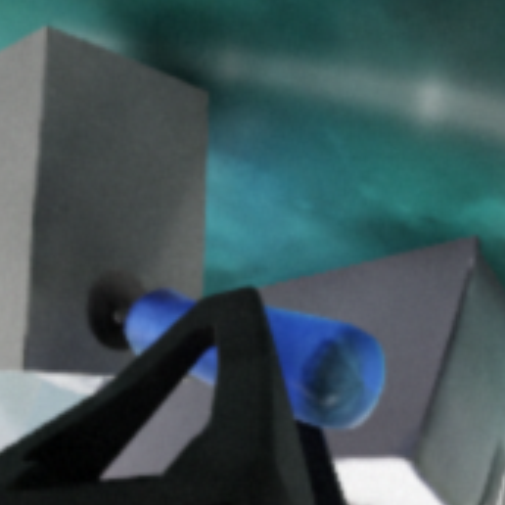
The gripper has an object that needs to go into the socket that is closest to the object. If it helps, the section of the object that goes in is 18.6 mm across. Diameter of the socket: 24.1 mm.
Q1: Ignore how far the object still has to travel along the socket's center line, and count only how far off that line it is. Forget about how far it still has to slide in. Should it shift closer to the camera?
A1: No

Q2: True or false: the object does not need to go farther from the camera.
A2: False

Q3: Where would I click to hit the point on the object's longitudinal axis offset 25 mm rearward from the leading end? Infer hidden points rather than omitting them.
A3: (171, 329)

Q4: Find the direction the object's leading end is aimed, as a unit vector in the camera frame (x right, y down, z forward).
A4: [-0.49, -0.17, 0.86]

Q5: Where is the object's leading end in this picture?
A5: (119, 315)

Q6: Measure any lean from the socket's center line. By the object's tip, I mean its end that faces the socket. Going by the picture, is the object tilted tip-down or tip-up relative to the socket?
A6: tip-up

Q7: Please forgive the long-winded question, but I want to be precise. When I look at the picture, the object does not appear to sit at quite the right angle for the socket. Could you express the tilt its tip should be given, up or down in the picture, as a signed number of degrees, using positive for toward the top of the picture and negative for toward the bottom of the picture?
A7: -10°

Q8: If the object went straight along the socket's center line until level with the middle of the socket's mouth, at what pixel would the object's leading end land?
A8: (113, 315)

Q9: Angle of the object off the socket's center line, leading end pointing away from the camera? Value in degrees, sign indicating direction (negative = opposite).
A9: 10

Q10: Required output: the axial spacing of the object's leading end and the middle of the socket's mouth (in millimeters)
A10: 2.5

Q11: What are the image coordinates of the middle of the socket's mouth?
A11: (119, 309)

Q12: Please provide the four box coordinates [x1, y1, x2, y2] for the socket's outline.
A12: [86, 267, 148, 350]

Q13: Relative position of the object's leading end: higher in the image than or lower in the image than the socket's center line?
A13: lower

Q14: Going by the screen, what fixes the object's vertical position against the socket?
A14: Bring it higher
